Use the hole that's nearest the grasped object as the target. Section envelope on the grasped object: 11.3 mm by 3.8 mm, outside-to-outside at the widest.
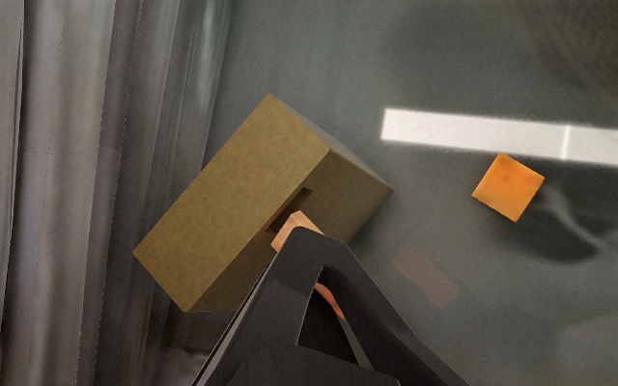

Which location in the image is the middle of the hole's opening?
(289, 211)

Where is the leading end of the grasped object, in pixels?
(285, 227)

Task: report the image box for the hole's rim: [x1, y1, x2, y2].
[264, 186, 313, 234]

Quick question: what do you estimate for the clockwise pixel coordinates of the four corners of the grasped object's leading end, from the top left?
(291, 213), (299, 210), (279, 240), (270, 244)

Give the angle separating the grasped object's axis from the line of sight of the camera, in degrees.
74 deg

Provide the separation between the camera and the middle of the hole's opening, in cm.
18.3 cm

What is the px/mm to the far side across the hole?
1.3

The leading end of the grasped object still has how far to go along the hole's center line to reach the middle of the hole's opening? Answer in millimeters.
3 mm

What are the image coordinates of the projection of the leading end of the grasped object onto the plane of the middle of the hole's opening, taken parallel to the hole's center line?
(277, 219)

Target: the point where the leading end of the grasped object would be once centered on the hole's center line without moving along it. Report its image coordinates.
(296, 218)

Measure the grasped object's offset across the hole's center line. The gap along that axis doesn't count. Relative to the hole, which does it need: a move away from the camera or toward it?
away

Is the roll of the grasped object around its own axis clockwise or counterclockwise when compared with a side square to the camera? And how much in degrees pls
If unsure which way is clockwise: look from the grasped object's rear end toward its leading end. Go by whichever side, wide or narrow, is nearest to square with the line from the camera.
Counterclockwise, 36 deg

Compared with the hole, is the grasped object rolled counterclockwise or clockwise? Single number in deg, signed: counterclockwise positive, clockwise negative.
24
